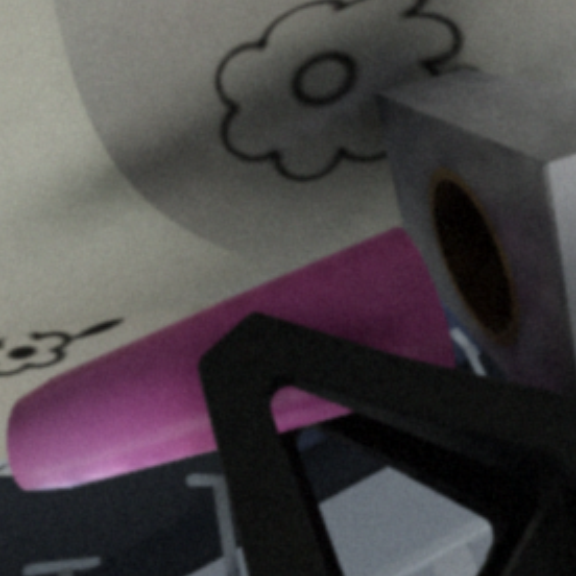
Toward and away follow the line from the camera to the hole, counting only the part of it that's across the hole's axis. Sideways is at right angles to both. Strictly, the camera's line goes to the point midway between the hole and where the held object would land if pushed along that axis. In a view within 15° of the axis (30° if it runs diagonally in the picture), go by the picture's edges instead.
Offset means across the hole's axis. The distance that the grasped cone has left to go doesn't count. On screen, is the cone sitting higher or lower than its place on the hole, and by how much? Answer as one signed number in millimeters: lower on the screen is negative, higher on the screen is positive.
-6.4 mm
